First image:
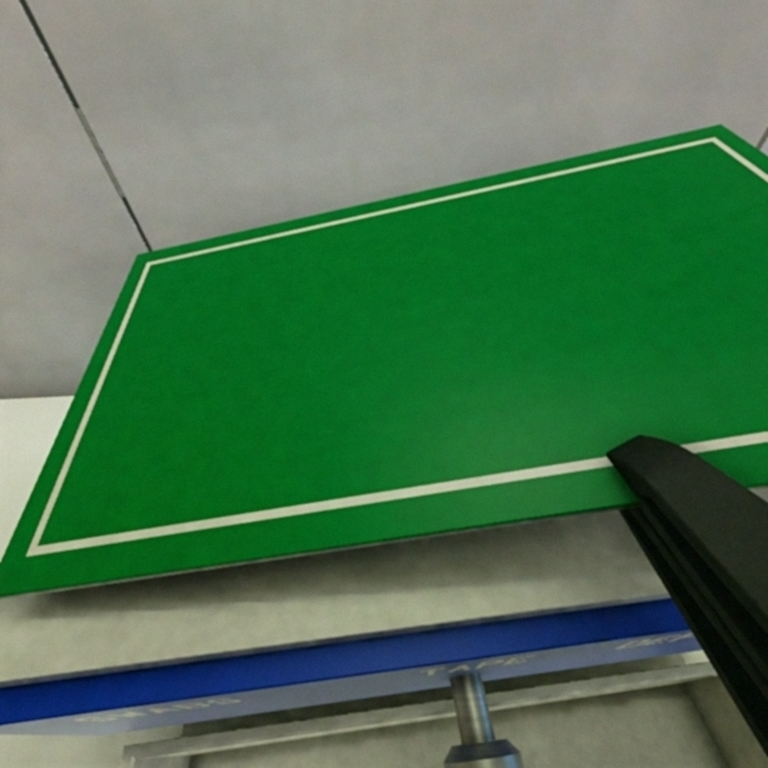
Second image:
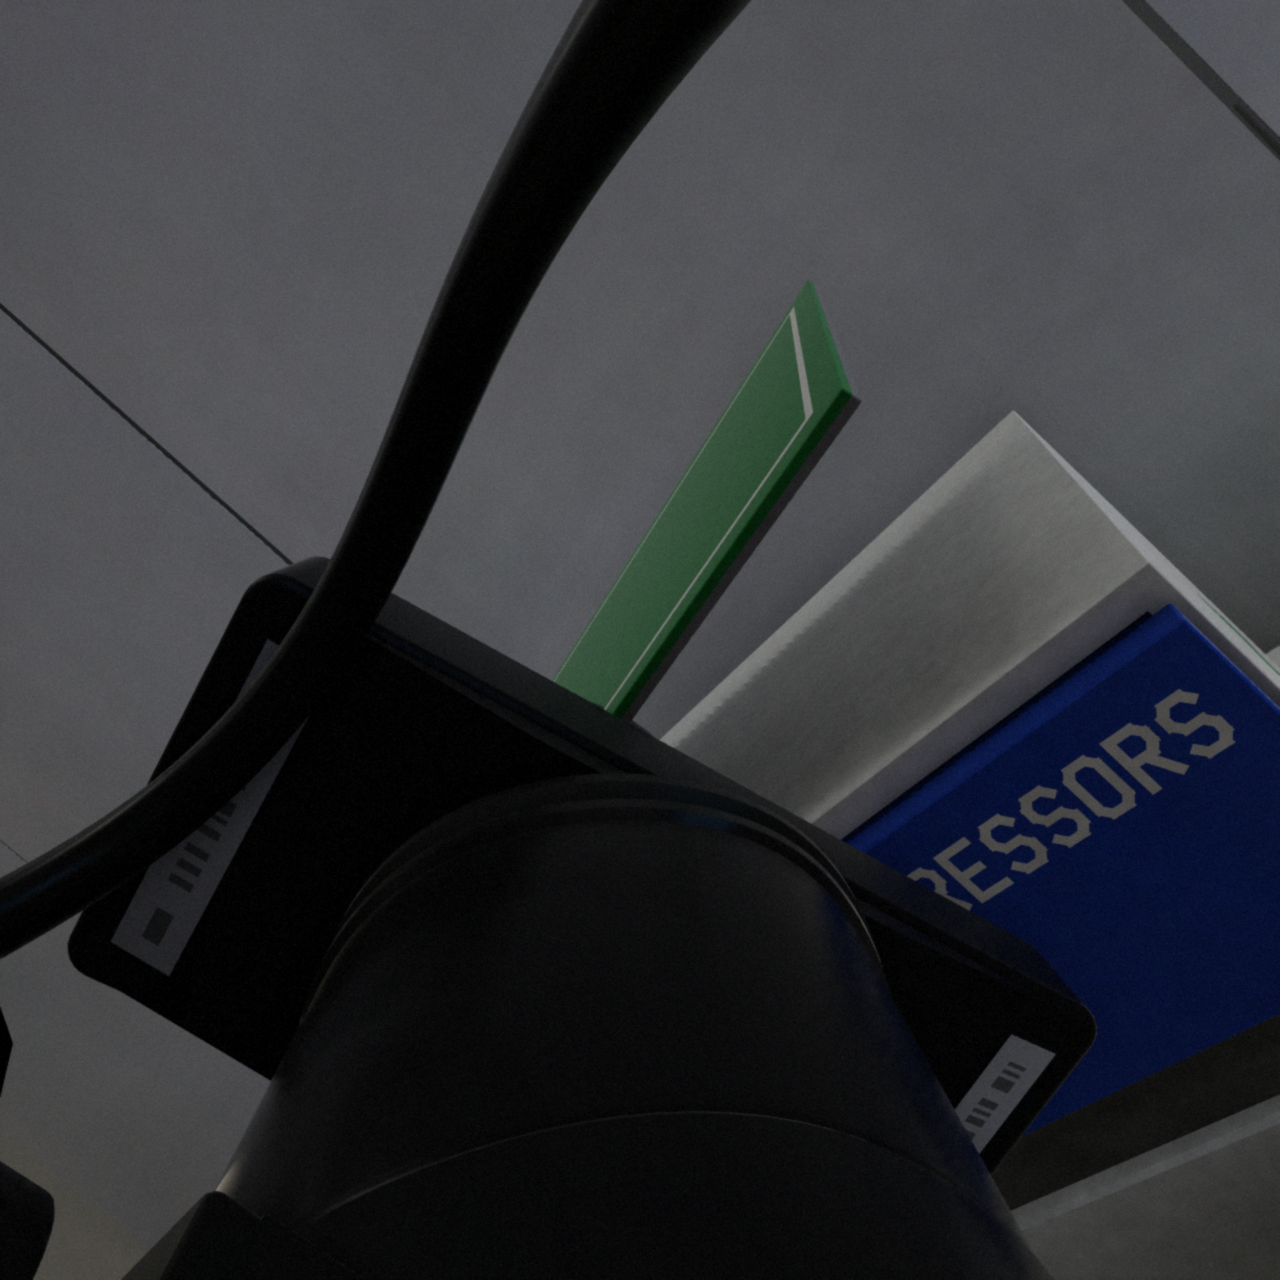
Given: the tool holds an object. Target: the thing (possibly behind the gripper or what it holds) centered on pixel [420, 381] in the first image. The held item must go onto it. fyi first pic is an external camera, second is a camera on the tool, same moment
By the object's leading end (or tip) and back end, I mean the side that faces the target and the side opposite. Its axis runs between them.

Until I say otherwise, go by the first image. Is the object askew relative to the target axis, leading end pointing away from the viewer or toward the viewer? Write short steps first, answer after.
Leading end at (440, 313)
10 mm back along its center line: (439, 289)
If it were straight, that would be at (443, 284)
The difference has a component of 3.9 px toward the viewer
At about 1.82 px/mm, that's 3.9 / 1.82 = 2.1 mm
Its back end leans asin(2.1 / 10) = 12° that way, so its leading end points away from the viewer
Answer: Away
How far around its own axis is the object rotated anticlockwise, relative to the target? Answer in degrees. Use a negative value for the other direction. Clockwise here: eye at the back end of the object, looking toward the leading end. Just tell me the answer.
-1
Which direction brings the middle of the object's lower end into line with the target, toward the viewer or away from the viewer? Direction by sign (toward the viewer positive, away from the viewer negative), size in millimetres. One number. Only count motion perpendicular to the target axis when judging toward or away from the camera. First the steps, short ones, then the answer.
The first image: leading end at (440, 313), target at (420, 381)
The second image: leading end at (584, 699), target at (690, 779)
Let g be the gap along the axis, d the offset away from the first image's camera, and s the offset to the right in the first image
s ≈ 5.2 mm
In the first image it looks 21.3 mm out along the axis: 0.71 g + 0.71 d - 0.02 s = 21.3
In the second image it looks 36.9 mm out along the axis: 0.98 g + 0.15 d - 0.15 s = 36.9
Solving: g = 39.9 mm, d = -9.8 mm
Answer: -9.8
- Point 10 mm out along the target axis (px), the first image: (421, 363)
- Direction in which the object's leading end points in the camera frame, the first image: [0.17, 0.54, 0.83]
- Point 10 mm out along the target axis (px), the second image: (666, 756)
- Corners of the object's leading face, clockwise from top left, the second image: (819, 287), (863, 401), (353, 1105), (478, 812)
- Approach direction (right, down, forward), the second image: [0.74, 0.67, 0.06]
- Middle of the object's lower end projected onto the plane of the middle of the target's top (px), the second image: (689, 792)
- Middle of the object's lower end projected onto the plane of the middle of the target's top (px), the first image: (432, 400)
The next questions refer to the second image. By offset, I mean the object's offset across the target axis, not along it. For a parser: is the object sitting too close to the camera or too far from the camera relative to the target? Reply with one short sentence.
It is too close to the camera.
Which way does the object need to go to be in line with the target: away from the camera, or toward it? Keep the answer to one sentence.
It needs to go away from the camera.
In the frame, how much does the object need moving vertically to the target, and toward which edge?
3.3 mm, toward the top edge
